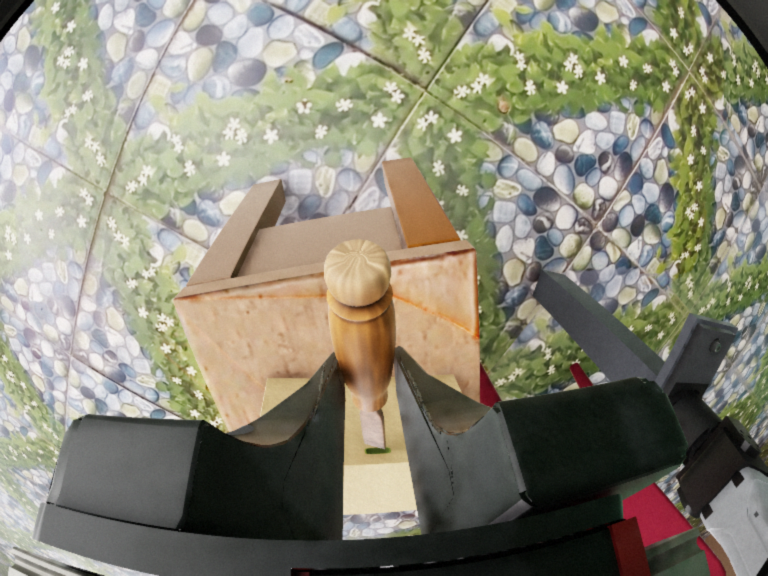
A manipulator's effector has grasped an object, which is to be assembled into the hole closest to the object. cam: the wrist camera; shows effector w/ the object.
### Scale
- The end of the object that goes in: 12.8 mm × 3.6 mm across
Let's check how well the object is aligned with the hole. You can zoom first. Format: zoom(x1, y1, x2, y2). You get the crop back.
zoom(320, 380, 420, 480)
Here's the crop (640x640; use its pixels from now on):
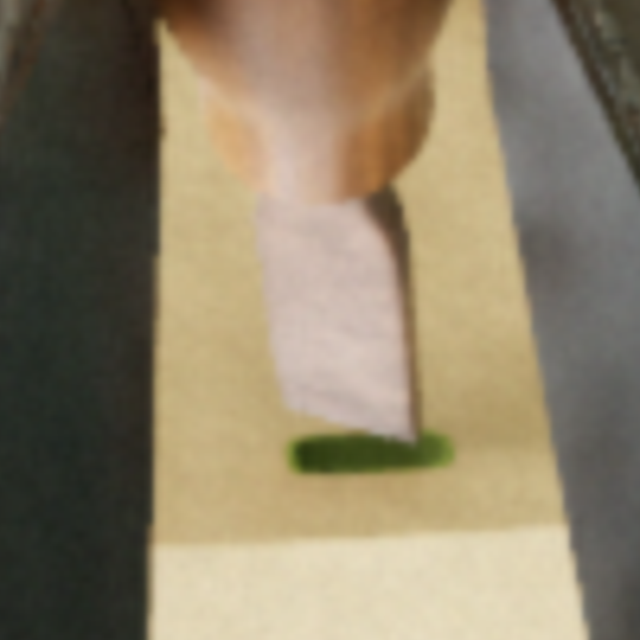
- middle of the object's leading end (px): [352, 423]
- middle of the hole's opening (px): [369, 452]
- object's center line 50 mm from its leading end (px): [333, 223]
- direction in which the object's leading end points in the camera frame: [0.01, 0.65, 0.76]
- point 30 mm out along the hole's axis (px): [387, 220]
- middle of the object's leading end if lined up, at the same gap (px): [372, 421]
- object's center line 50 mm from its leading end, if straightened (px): [381, 0]
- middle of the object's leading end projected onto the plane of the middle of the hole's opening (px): [350, 455]
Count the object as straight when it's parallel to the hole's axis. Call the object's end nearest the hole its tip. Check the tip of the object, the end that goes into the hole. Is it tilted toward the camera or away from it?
Away from it
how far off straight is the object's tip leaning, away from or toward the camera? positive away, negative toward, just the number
+26°
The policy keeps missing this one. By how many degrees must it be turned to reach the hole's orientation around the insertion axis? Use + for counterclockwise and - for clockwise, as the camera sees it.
24°
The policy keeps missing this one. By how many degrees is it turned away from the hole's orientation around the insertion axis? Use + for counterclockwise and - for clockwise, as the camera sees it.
-24°
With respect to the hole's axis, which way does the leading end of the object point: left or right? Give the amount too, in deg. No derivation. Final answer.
right, 3 degrees
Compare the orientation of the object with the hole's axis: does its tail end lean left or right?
left
